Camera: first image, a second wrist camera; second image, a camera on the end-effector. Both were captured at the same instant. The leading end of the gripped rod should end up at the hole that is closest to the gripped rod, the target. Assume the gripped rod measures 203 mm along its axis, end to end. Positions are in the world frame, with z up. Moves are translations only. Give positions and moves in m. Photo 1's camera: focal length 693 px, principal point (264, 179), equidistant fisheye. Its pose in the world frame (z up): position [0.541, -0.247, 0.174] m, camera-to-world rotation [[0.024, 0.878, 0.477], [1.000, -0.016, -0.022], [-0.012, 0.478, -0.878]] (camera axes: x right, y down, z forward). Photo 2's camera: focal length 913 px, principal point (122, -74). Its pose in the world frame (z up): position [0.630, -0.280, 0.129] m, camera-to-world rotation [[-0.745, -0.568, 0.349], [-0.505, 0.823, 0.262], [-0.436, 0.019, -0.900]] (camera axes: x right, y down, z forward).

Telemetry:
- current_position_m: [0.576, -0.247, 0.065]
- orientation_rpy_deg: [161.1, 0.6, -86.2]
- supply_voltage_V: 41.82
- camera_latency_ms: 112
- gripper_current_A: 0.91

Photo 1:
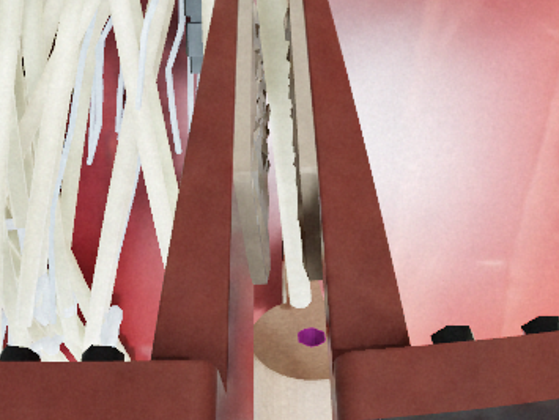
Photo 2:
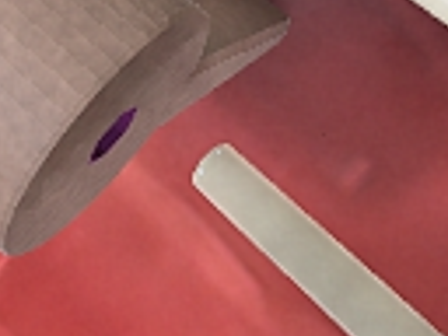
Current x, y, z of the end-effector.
[0.576, -0.247, 0.065]
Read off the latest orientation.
[161.1, 0.6, -86.2]
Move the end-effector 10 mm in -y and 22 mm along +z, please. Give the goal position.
[0.576, -0.257, 0.087]
